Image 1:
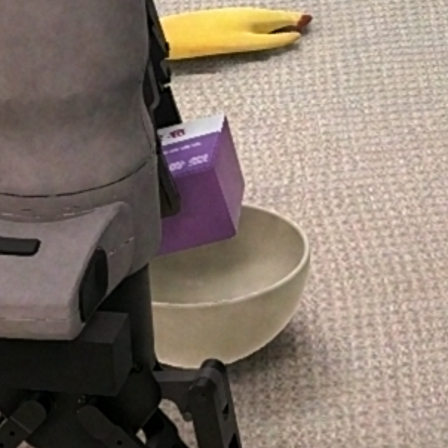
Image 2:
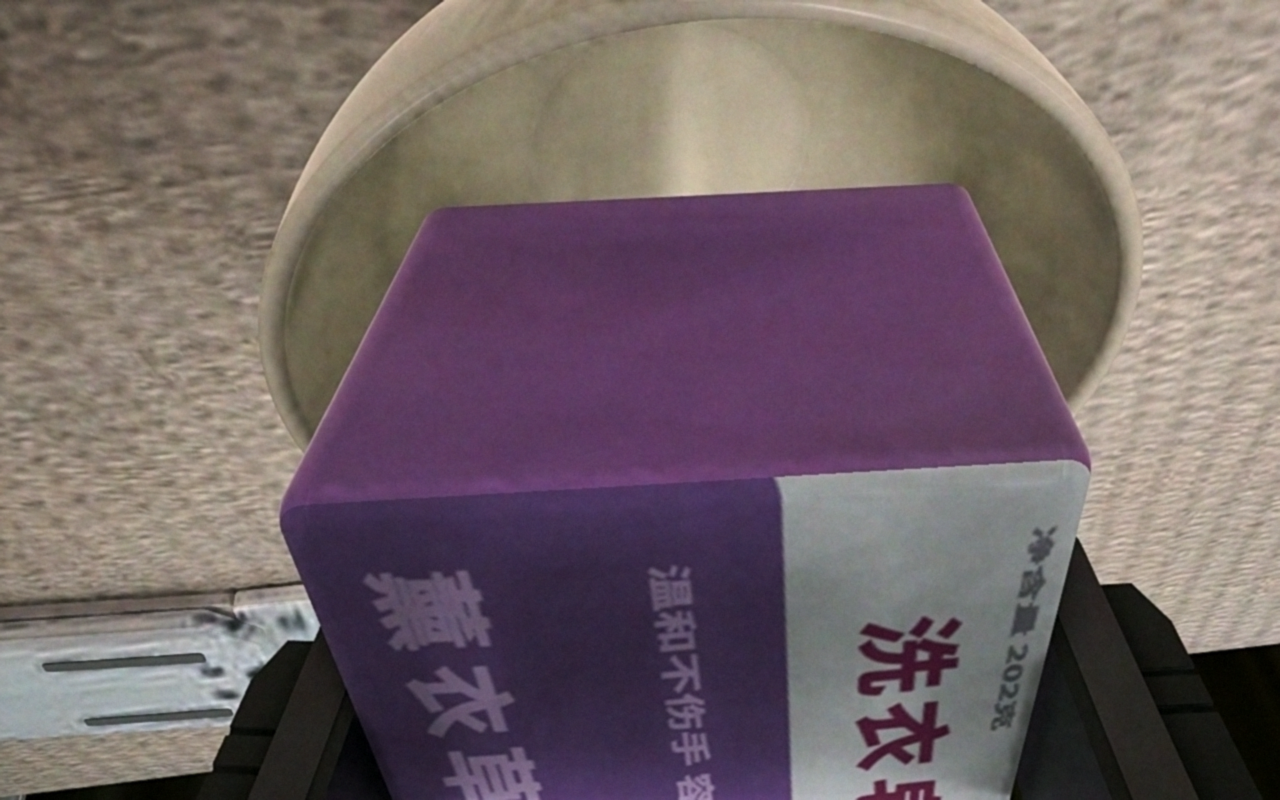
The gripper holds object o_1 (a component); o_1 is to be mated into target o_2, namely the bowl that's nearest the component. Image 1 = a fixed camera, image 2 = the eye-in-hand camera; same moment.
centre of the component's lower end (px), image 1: (178, 227)
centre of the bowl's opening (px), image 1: (195, 250)
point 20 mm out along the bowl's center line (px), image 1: (193, 216)
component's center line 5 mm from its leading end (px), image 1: (175, 218)
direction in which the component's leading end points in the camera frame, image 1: [0.29, 0.84, 0.46]
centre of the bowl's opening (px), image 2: (703, 385)
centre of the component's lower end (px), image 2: (707, 434)
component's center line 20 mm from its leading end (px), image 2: (724, 546)
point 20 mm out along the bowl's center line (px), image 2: (720, 503)
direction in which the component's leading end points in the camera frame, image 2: [-0.04, -0.61, 0.79]
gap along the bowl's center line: 14.6 mm
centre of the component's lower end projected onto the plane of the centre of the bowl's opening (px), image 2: (695, 348)
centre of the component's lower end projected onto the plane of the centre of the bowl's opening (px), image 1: (180, 251)

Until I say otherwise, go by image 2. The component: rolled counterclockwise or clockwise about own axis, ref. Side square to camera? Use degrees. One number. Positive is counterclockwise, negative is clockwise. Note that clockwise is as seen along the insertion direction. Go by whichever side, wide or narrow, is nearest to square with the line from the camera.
-4

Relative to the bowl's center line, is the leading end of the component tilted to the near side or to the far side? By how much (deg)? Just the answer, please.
14° to the far side

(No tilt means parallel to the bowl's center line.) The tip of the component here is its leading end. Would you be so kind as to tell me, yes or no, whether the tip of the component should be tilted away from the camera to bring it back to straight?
No

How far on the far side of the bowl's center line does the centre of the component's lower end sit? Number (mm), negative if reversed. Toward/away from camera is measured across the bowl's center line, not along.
-8.2

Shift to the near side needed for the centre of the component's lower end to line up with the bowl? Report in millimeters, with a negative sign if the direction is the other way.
-8.2

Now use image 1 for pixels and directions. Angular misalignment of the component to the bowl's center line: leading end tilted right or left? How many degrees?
14° right

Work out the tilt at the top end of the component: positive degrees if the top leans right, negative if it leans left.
-14°
